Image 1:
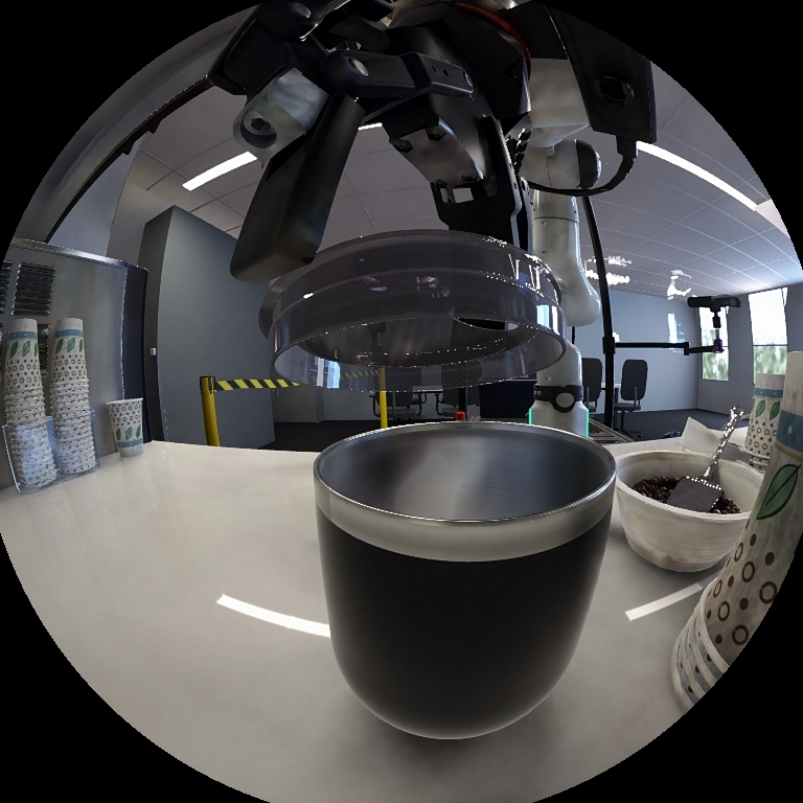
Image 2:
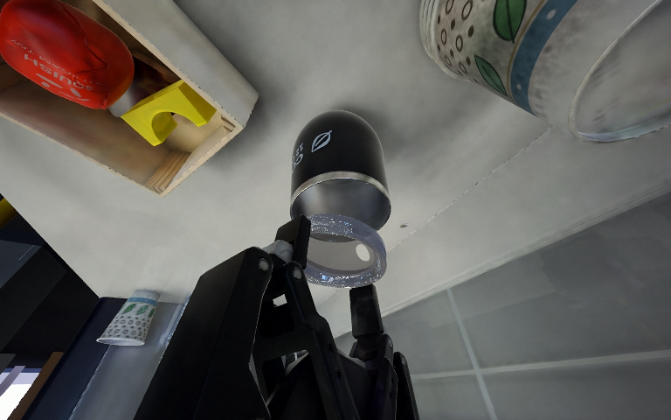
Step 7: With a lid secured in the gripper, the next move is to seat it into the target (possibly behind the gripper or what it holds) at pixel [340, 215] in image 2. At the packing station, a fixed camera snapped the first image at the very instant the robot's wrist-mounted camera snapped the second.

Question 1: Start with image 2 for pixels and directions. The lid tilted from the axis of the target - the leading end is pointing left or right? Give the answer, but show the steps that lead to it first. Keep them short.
Leading end at (335, 245)
10 mm back along its center line: (333, 256)
If it were straight, that would be at (336, 257)
The difference has a component of 2.6 px left
At about 1.36 px/mm, that's 2.6 / 1.36 = 1.9 mm
Its rear end leans asin(1.9 / 10) = 11° that way, so its leading end points right
Answer: Right
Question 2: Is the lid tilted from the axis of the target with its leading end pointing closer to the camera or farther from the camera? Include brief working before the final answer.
Leading end at (335, 245)
10 mm back along its center line: (333, 256)
If it were straight, that would be at (336, 257)
The difference has a component of 0.5 px closer to the camera
At about 0.66 px/mm, that's 0.5 / 0.66 = 0.8 mm
Its rear end leans asin(0.8 / 10) = 5° that way, so its leading end points farther from the camera
Answer: Farther
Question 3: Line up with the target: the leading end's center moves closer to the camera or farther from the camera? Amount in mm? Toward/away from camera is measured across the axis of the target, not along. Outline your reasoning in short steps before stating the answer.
Image 2: leading end at (335, 245), target at (340, 215)
Image 1: leading end at (419, 373), target at (465, 449)
Let g be the gap along the axis, d the offset away from image 2's camera, and s the offset to the right in image 2
s ≈ -4.7 mm
In image 2 it looks 22.6 mm out along the axis: 0.78 g + 0.63 d + 0.01 s = 22.6
In image 1 it looks 19.2 mm out along the axis: 0.96 g - 0.15 d - 0.23 s = 19.2
Solving: g = 20.5 mm, d = 10.5 mm
Answer: 10.5 mm closer
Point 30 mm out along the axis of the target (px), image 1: (463, 335)
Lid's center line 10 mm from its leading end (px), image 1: (417, 336)
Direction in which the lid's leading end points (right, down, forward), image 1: [0.04, 0.99, -0.10]
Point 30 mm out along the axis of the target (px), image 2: (342, 249)
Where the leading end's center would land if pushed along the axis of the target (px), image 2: (335, 224)
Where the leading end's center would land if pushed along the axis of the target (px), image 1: (421, 450)
